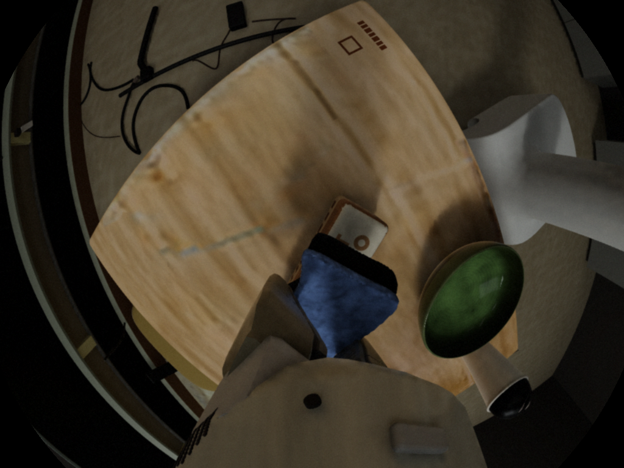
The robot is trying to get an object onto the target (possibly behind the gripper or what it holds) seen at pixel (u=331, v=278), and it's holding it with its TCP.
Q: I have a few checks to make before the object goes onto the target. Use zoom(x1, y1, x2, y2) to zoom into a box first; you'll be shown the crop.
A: zoom(230, 130, 460, 360)
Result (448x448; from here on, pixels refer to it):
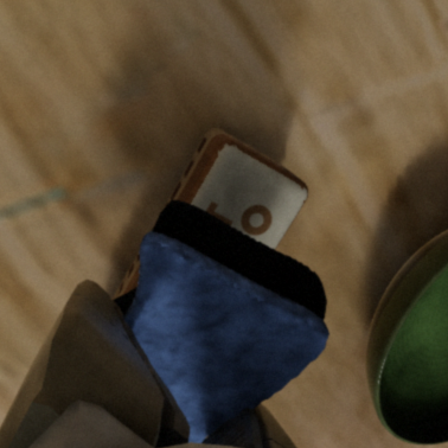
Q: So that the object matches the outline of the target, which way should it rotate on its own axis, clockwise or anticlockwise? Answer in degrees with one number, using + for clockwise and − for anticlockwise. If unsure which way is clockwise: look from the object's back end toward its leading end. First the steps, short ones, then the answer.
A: Across its leading end, its midline runs from (113,277) to (255,360)
Matched to the target, that would run from (113,277) to (255,361)
So it's rolled about 1° anticlockwise
Answer: 1
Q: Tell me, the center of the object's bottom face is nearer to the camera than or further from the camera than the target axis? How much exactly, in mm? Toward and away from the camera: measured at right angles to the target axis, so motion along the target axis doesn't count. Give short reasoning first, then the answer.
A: Leading end at (185,320), target at (197,289)
Gap along the axis ≈ 40.4 mm
Pushed straight on, it lands at (180,281)
Its miss has a component of 10.3 px nearer to the camera
Scale that way ≈ 1.65 px/mm
Offset = 10.3 / 1.65 = 6.2 mm
Answer: 6.2 mm nearer
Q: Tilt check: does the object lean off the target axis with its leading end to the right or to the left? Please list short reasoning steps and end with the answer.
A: Leading end at (185,320)
30 mm back along its center line: (168,361)
If it were straight, that would be at (190,359)
The difference has a component of 21.4 px to the left
At about 2.52 px/mm, that's 21.4 / 2.52 = 8.5 mm
Its back end leans asin(8.5 / 30) = 16° that way, so its leading end points to the right
Answer: Right
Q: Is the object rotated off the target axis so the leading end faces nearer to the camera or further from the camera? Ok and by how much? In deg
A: 0 degrees
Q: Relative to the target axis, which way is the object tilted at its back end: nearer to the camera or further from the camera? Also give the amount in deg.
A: 0 degrees
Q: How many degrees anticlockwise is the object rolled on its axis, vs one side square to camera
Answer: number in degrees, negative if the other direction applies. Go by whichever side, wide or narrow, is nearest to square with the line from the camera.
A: -11
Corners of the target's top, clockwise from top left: (227,146), (309,193), (171,398), (96,368)
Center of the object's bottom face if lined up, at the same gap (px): (204,329)
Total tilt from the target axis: 16 degrees
